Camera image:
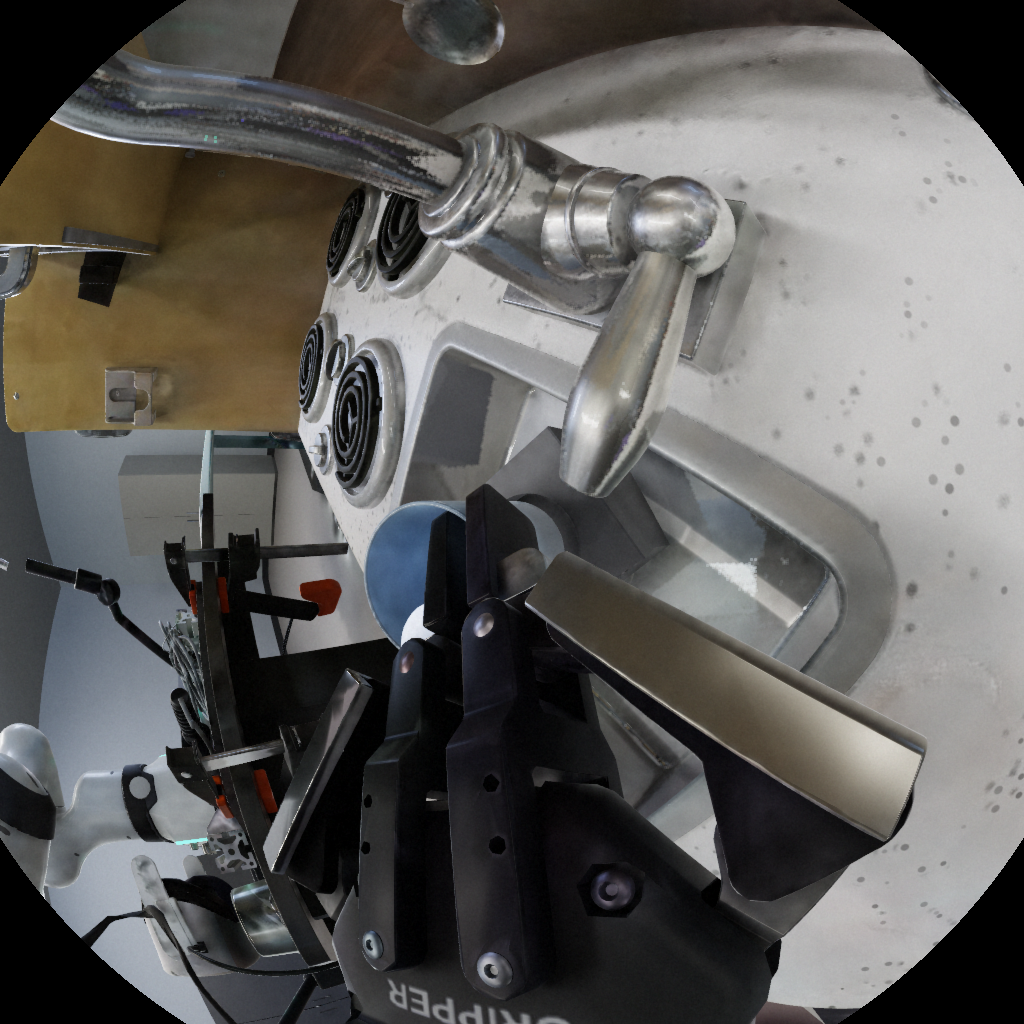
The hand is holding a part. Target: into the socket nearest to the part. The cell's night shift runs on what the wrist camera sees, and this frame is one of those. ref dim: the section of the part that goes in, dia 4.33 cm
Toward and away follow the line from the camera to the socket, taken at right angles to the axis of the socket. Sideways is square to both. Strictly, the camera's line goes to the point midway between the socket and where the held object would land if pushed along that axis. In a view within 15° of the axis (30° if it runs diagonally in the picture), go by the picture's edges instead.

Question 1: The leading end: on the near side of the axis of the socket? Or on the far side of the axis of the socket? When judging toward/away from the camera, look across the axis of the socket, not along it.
near side
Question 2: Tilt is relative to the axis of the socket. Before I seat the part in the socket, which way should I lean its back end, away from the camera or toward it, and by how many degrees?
Away from the camera, by 4.5 degrees.
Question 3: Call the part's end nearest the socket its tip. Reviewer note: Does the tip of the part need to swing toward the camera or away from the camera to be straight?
The tip needs to swing 4.5° toward the camera.
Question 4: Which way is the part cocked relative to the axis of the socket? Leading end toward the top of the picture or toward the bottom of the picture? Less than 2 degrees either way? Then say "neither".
neither
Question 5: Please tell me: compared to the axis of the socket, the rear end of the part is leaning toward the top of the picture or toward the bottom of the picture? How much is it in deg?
0.1 degrees up
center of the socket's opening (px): (529, 545)
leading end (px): (516, 551)
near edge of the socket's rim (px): (574, 526)
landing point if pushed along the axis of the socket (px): (530, 545)
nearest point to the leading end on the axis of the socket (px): (515, 551)
